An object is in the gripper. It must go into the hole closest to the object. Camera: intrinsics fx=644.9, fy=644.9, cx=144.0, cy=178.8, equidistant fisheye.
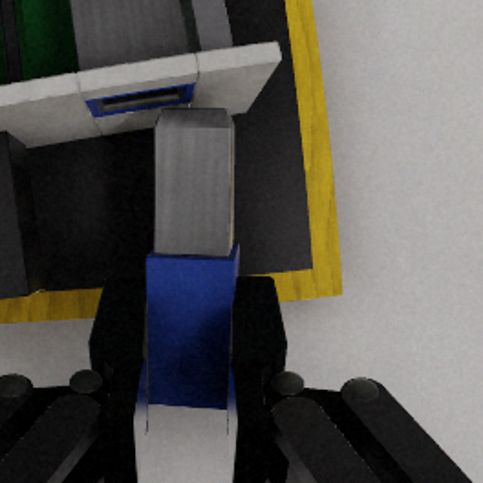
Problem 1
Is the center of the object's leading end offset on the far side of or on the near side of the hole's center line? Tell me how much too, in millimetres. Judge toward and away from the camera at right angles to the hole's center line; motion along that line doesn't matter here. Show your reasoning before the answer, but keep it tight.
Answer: Leading end at (195,107), hole at (141,101)
Gap along the axis ≈ 2.5 mm
Pushed straight in, it lands at (192,92)
Its miss has a component of 0.1 px to the near side
Scale that way ≈ 1.36 px/mm
Offset = 0.1 / 1.36 = 0.1 mm
Answer: Near side, 0.1 mm
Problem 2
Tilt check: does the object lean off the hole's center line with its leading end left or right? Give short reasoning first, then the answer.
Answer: Leading end at (195,107)
30 mm back along its center line: (194,290)
If it were straight, that would be at (227,295)
The difference has a component of 31.4 px left
At about 6.21 px/mm, that's 31.4 / 6.21 = 5.1 mm
Its rear end leans asin(5.1 / 30) = 10° that way, so its leading end points right
Answer: Right
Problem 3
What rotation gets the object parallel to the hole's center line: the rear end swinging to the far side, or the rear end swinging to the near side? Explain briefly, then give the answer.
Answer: If it were straight, the object would be seen about 79° from end-on
It's seen about 91° from end-on
Its rear end leans 91 - 79 = 12° to the far side, so its leading end points to the near side
Answer: Near side
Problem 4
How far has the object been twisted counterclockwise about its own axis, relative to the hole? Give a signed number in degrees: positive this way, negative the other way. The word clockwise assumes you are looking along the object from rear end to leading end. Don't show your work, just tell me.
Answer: 11
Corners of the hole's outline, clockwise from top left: (96,101), (183,87), (181,101), (102,114)
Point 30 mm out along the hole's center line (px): (171,288)
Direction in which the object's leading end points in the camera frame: [0.00, -0.99, -0.13]
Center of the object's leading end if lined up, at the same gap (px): (143,116)
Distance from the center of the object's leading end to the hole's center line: 8.4 mm
